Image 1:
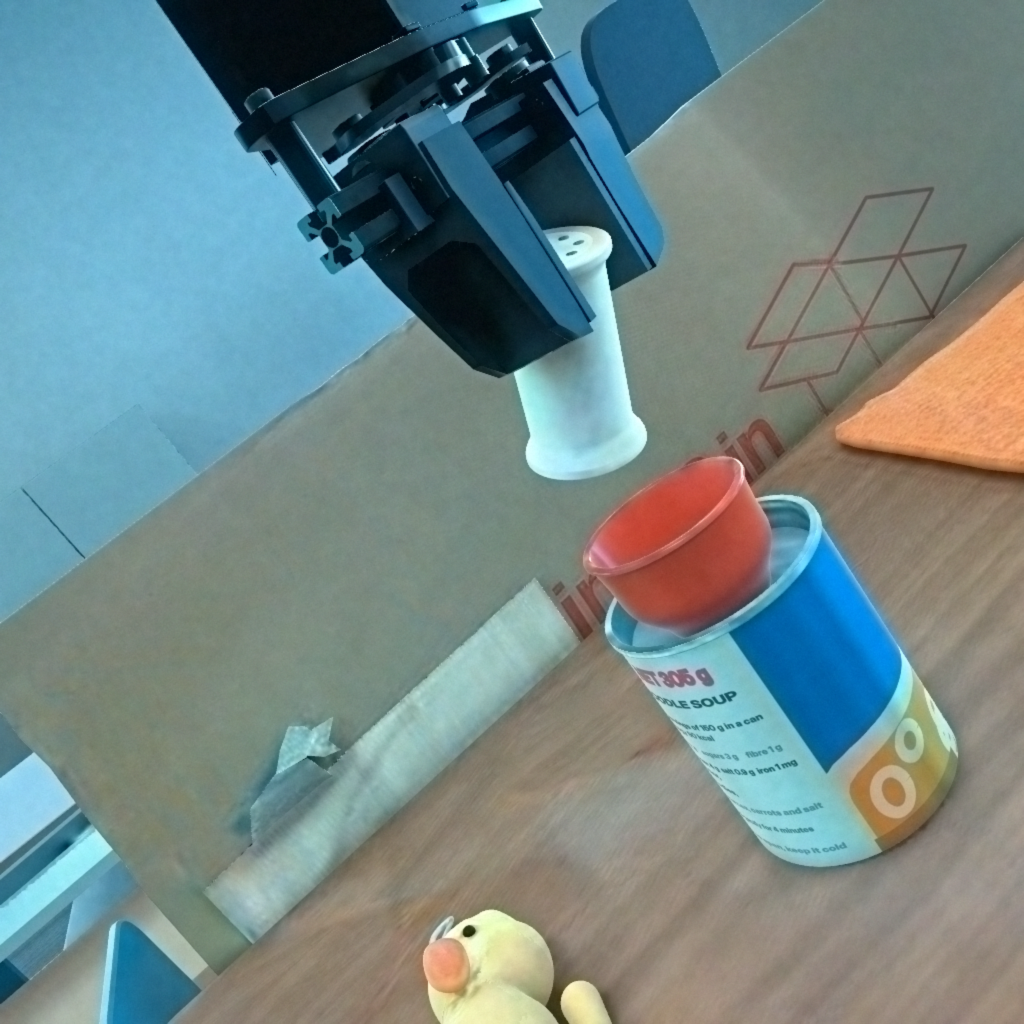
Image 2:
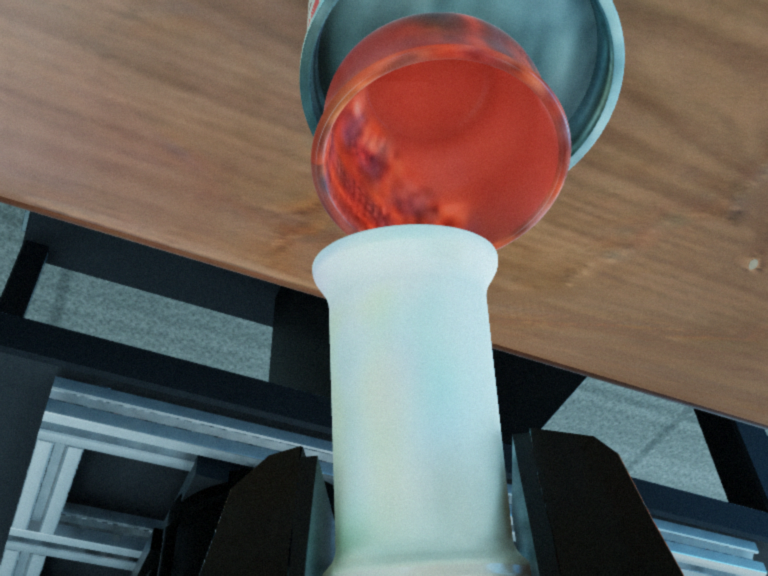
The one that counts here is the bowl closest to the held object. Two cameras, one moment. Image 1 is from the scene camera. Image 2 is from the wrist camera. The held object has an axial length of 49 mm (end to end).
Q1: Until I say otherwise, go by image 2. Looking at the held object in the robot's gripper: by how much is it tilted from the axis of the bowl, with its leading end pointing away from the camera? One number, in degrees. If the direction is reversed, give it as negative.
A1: -26

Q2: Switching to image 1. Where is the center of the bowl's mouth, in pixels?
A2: (659, 511)

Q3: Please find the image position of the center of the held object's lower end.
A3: (586, 446)

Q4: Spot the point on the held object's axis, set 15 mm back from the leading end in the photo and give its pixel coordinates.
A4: (574, 391)

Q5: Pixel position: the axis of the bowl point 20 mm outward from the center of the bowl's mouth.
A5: (615, 448)

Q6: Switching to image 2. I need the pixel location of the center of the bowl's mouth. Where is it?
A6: (441, 167)

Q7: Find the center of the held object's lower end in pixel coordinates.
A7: (404, 263)

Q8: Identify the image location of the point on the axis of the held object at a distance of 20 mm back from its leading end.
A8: (413, 385)

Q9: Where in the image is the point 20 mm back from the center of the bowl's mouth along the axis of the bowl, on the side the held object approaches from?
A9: (451, 237)

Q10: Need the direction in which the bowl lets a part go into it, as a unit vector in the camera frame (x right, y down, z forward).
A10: [-0.03, -0.68, 0.74]

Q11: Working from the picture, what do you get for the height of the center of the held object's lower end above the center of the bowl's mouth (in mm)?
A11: 26.1

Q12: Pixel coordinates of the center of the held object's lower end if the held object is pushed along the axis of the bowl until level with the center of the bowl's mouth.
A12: (397, 168)

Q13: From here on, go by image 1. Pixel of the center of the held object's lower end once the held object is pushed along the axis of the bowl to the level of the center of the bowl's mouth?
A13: (645, 530)
